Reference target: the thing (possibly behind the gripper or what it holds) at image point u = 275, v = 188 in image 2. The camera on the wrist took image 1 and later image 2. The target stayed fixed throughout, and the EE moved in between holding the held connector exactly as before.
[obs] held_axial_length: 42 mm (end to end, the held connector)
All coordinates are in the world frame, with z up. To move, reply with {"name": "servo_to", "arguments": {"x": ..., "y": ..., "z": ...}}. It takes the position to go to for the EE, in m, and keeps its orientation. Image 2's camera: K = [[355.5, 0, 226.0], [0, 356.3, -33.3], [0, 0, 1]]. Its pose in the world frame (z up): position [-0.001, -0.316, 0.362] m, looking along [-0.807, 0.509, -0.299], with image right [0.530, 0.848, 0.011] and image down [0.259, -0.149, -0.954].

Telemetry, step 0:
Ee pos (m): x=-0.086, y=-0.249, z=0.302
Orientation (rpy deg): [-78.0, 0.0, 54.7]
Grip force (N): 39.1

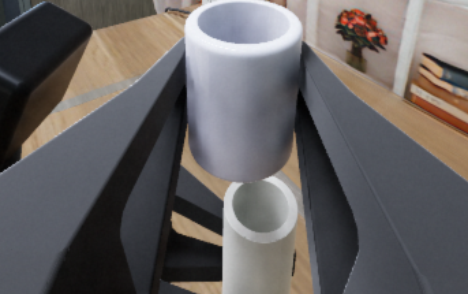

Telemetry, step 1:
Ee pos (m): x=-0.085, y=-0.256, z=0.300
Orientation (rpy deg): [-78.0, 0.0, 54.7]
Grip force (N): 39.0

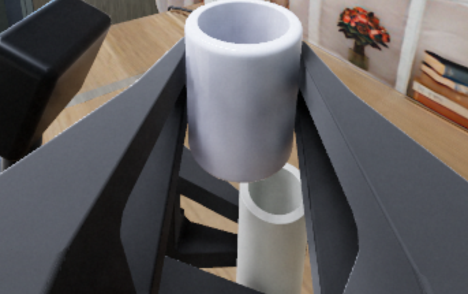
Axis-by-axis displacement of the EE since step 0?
x=0.001, y=-0.007, z=-0.002

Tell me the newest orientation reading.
[-78.0, 0.0, 54.7]
